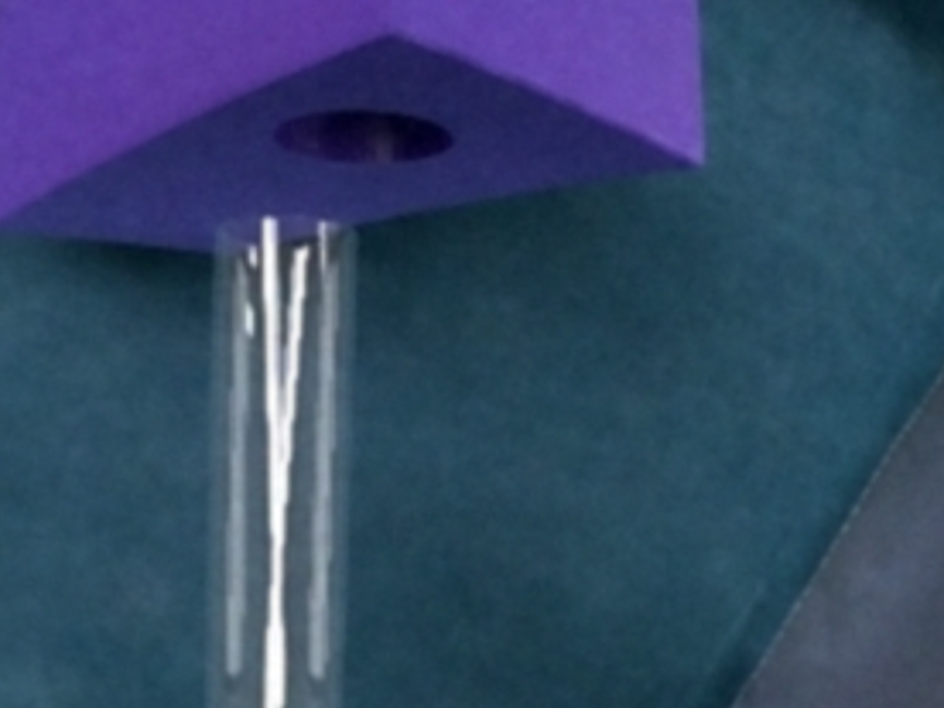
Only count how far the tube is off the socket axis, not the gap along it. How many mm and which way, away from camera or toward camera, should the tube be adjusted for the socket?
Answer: 3 mm toward the camera.
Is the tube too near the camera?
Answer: No
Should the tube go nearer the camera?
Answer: Yes
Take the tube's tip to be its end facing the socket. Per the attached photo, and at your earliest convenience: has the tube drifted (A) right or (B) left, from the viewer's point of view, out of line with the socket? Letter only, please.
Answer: B
